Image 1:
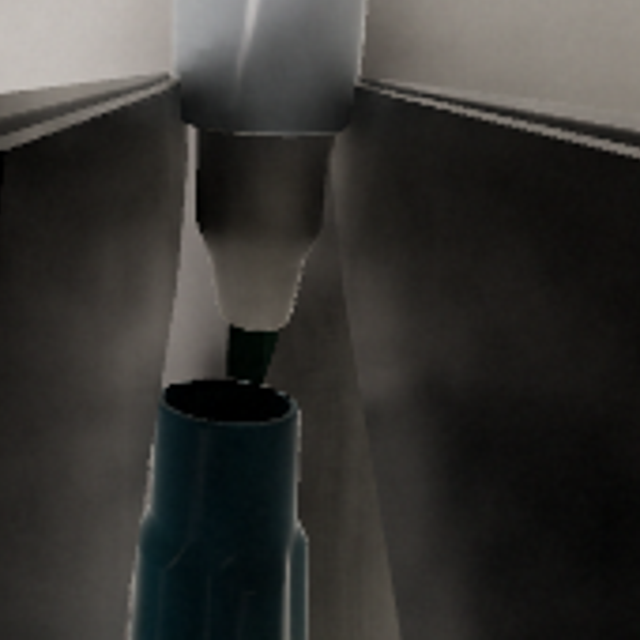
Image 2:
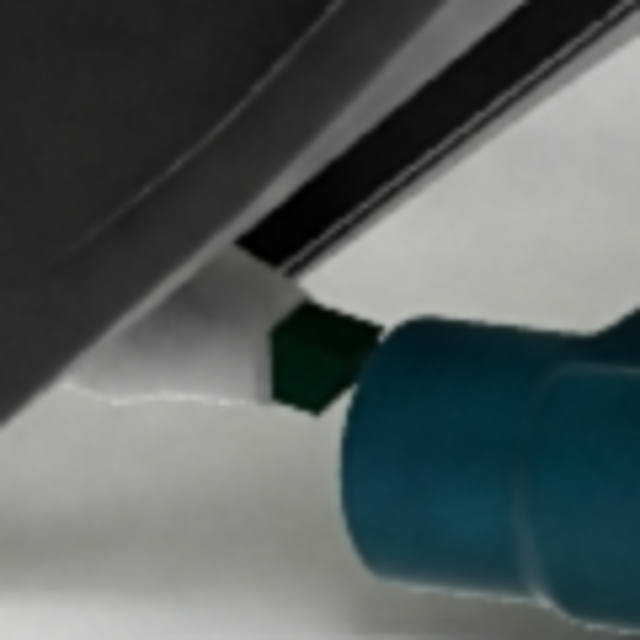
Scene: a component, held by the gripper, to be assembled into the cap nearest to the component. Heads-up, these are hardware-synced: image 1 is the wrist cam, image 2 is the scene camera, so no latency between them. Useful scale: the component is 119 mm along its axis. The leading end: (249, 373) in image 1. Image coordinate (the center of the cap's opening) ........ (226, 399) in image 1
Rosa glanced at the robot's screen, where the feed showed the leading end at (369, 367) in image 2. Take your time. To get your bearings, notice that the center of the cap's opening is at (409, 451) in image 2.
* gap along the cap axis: 3.6 mm
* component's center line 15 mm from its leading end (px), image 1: (256, 214)
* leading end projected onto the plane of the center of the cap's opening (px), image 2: (428, 374)
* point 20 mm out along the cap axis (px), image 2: (87, 411)
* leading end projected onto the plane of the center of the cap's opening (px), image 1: (247, 414)
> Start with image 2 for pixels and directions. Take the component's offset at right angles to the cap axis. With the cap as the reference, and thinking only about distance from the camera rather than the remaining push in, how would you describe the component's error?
Further from the camera than the target
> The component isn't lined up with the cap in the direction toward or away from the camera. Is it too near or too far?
Too far
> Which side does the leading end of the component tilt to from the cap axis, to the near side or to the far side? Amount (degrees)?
3 deg to the far side
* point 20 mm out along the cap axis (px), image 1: (234, 192)
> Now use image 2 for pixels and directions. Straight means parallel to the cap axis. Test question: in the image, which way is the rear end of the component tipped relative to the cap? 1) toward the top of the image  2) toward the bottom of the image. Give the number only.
1
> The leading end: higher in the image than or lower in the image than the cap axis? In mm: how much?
4.0 mm higher
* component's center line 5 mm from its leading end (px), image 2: (289, 339)
